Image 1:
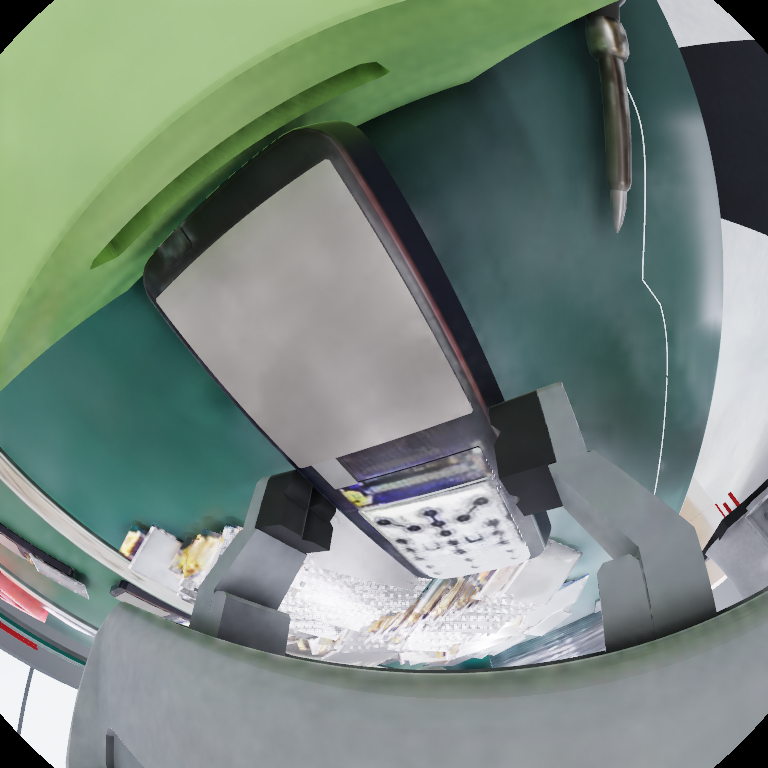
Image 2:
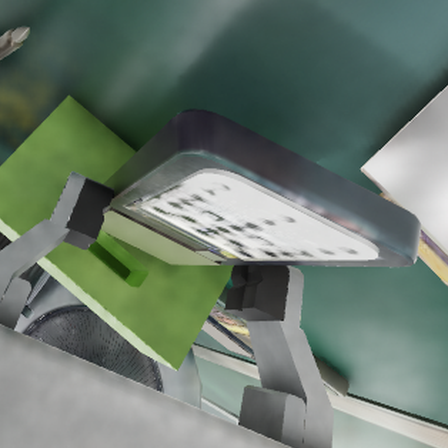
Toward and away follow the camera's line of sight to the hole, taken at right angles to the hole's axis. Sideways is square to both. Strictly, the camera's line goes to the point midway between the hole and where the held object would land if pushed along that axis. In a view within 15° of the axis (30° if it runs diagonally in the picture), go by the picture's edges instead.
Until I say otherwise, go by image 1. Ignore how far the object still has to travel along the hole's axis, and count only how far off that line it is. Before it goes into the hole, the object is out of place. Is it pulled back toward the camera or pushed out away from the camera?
Pushed out
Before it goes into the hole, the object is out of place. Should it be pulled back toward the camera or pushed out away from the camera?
Pulled back
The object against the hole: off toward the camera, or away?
away
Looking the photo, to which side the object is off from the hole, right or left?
Left
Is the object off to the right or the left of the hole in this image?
The left
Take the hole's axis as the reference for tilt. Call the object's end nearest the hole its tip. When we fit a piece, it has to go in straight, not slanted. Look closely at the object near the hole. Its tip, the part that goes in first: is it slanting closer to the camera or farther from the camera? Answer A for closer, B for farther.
B
